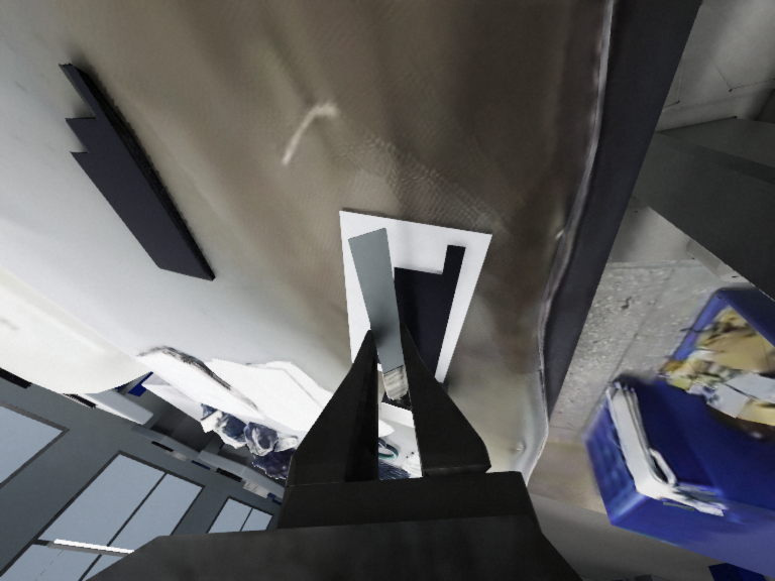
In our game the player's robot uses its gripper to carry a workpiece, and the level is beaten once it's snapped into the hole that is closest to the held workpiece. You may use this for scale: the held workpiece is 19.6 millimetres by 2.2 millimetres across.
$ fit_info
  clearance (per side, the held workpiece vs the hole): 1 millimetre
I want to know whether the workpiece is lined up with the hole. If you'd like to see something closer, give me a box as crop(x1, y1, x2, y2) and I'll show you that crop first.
crop(360, 330, 470, 440)
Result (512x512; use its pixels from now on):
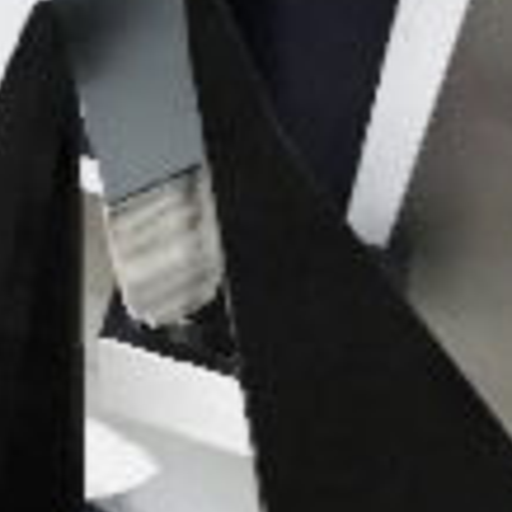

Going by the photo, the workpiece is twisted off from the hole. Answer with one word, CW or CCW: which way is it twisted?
CCW

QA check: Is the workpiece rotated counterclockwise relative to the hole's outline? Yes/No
Yes

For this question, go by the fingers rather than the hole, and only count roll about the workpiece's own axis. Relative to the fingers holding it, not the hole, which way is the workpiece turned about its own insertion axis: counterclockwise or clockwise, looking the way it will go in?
Counterclockwise

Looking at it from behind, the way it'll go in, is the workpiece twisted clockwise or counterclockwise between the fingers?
counterclockwise

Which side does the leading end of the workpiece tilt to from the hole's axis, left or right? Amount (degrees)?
6.5 degrees right

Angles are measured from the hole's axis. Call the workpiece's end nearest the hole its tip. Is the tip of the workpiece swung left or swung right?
It's swung right.
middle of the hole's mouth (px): (192, 334)
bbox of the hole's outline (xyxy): [136, 309, 250, 360]
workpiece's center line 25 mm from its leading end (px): (169, 241)
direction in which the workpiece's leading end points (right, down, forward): [0.12, 0.75, 0.65]
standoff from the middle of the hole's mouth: 9 mm
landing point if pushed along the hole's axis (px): (181, 333)
